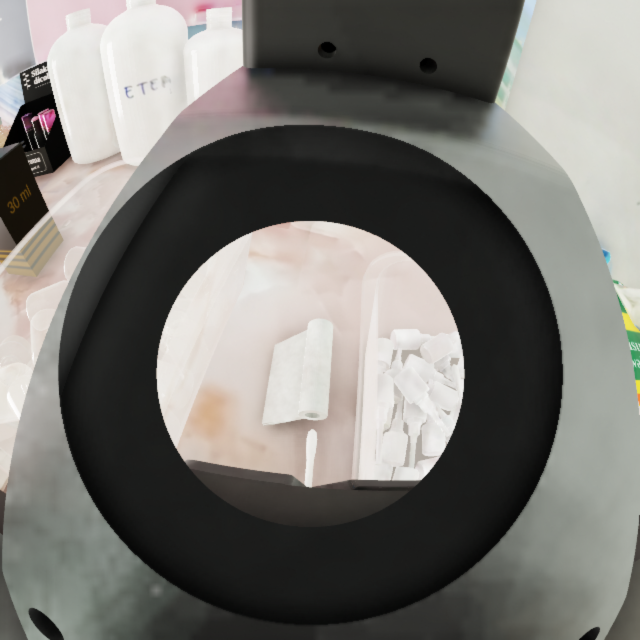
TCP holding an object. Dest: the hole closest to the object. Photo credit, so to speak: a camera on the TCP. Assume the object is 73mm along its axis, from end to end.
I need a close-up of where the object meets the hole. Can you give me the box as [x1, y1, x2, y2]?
[230, 390, 360, 520]
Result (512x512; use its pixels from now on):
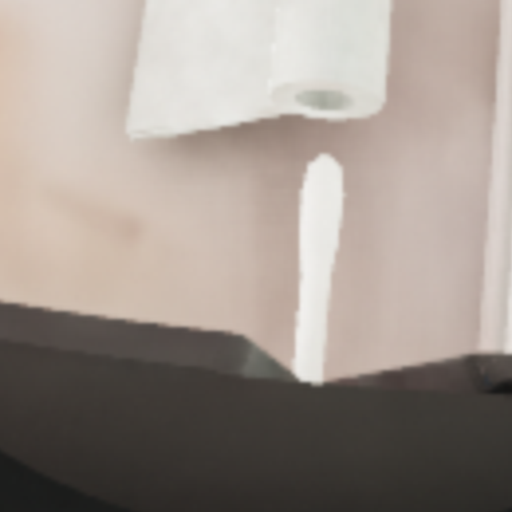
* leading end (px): (325, 156)
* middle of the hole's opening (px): (326, 100)
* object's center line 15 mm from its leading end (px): (314, 295)
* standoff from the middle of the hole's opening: 8.0 mm
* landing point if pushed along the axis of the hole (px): (331, 86)

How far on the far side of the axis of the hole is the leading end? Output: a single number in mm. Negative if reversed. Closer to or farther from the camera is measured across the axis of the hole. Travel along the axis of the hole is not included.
-4.8

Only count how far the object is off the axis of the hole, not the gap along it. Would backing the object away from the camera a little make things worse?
No

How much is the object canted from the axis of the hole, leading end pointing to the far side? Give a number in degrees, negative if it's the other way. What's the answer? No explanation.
-0.1
